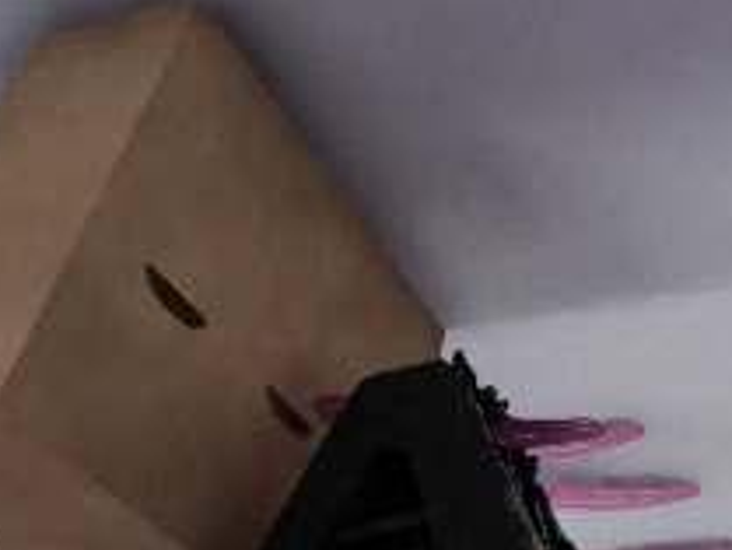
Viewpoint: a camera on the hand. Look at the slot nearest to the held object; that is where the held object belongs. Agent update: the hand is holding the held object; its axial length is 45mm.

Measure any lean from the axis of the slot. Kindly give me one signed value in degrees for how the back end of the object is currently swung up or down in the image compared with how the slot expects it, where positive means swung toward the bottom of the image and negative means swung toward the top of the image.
+7°
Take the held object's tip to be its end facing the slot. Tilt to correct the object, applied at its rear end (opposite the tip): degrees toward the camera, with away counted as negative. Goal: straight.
-5°
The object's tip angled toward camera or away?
away
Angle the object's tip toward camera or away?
toward
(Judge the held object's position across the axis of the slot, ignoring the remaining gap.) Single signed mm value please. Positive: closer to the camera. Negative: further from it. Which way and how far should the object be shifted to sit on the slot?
2
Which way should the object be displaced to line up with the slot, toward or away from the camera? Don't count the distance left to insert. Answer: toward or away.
toward
